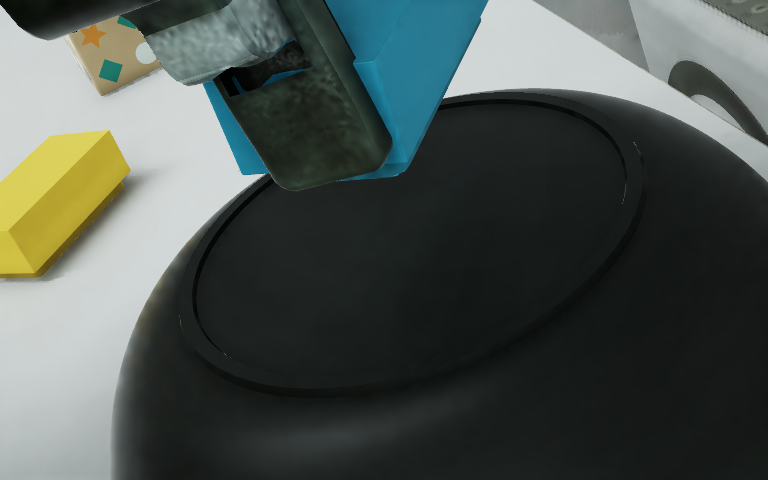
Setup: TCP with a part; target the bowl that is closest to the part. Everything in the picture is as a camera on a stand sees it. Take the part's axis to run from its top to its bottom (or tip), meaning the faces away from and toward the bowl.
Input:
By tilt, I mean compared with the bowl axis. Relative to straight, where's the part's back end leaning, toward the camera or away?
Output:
It's leaning toward the camera.
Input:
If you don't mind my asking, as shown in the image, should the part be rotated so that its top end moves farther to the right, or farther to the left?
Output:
Its top end should move 2° farther to the left.
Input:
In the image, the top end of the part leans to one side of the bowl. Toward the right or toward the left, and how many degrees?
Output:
Toward the right, 2°
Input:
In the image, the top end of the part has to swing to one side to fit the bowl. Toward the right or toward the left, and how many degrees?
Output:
Toward the left, 2°
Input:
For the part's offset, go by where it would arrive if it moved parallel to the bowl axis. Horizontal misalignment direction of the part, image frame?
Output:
right
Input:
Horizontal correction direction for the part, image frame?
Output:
left
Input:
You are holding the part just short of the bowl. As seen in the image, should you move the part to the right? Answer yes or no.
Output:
No
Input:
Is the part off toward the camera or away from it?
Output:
away
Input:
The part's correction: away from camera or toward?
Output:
Toward the camera.
